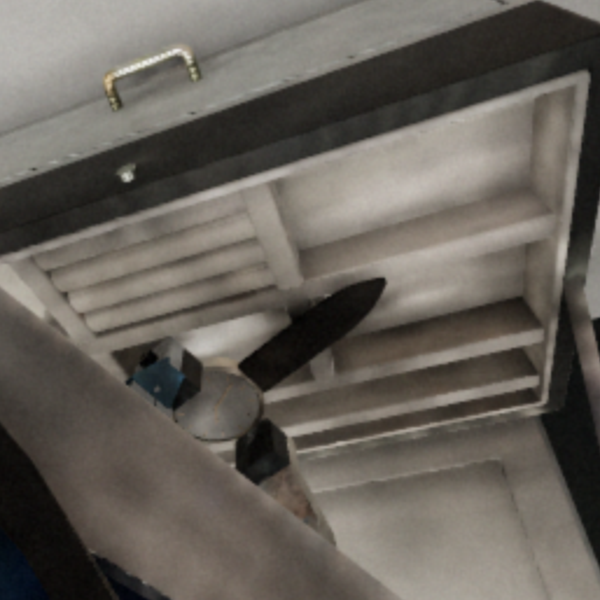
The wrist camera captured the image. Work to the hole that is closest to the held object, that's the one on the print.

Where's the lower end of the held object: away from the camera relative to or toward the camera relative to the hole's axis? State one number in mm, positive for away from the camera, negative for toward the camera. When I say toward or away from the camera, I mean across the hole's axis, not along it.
0.9

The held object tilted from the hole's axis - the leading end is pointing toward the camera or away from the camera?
Away

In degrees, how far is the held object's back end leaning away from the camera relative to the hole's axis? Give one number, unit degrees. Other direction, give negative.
-15
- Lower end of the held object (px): (216,393)
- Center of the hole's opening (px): (215,367)
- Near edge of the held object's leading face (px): (217,354)
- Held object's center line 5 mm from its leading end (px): (216,402)
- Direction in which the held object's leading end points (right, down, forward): [-0.05, -0.41, 0.91]
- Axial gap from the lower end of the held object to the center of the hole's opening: 11.1 mm
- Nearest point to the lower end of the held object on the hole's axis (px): (215,391)
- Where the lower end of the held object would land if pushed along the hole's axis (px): (216,368)
